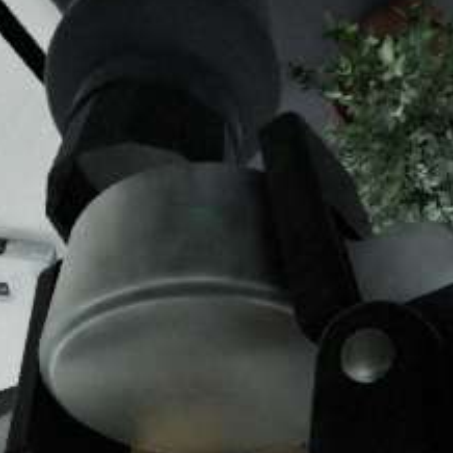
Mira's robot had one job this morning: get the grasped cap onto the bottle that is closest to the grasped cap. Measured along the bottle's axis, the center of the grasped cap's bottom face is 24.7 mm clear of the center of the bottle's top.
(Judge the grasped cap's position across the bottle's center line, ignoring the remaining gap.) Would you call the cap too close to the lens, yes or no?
Yes

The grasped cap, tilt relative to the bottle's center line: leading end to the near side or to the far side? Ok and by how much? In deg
Near side, 1°

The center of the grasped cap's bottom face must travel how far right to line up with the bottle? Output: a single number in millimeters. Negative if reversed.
-14.8

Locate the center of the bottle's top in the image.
[139, 214]

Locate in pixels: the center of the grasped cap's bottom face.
[205, 270]

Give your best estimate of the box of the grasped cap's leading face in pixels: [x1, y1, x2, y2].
[69, 161, 346, 348]

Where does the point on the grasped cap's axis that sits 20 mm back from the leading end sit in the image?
[202, 368]

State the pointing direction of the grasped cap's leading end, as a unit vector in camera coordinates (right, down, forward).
[0.05, -0.68, 0.73]

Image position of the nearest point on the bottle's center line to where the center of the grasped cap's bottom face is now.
[122, 299]

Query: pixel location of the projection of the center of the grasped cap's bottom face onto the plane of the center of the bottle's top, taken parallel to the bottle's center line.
[210, 185]
